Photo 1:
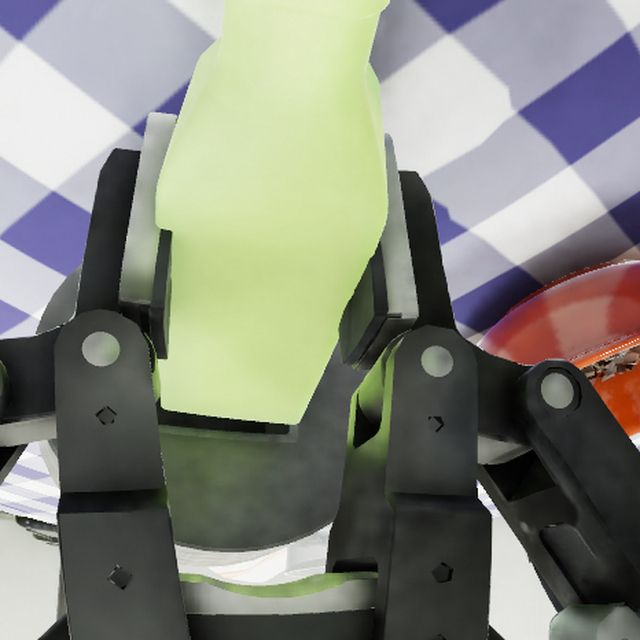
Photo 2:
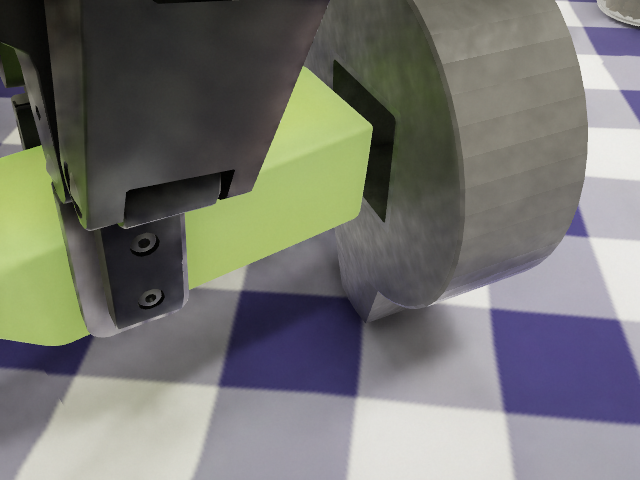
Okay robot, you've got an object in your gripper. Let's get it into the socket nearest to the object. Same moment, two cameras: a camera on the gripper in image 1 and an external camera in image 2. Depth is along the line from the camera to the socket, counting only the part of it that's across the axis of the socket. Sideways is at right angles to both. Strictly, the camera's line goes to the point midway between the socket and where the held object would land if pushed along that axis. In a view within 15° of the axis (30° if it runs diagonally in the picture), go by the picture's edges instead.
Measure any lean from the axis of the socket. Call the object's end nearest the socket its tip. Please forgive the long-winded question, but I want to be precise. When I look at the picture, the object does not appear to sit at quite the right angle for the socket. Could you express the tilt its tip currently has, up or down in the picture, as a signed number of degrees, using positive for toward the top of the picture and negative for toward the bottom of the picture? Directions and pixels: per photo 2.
+6°
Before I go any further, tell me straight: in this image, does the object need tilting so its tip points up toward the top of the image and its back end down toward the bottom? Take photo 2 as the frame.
No
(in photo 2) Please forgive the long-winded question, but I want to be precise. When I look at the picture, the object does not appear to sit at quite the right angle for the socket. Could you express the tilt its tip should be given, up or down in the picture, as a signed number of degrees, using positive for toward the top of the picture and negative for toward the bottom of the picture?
-6°
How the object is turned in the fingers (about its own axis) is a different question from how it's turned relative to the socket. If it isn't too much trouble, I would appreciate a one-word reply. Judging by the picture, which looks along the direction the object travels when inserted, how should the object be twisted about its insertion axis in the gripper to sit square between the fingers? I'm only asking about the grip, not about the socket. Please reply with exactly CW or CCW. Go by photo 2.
CCW
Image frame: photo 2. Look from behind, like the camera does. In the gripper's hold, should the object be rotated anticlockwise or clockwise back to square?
It should be rotated anticlockwise by 5 degrees.
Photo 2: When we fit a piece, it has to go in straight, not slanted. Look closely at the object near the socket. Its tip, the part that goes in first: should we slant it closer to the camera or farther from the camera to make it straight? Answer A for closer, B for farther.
A
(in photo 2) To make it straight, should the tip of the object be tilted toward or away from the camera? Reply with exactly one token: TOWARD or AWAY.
TOWARD
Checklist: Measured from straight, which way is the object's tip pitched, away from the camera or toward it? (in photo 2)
The tip is pitched 7° away from the camera.
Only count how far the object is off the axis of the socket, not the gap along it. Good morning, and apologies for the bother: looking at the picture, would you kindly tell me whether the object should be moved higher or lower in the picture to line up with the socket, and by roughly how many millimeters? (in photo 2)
Lower, by 2 mm
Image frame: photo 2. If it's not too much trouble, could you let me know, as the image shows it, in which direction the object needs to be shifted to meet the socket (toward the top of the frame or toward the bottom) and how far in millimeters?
Toward the bottom of the frame, 2 mm
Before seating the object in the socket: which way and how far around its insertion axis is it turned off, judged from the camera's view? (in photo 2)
clockwise 6°
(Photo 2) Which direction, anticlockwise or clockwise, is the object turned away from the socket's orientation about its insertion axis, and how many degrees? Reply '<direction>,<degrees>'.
clockwise,6
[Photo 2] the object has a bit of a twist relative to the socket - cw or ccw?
cw
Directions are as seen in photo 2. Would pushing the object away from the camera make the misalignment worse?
Yes
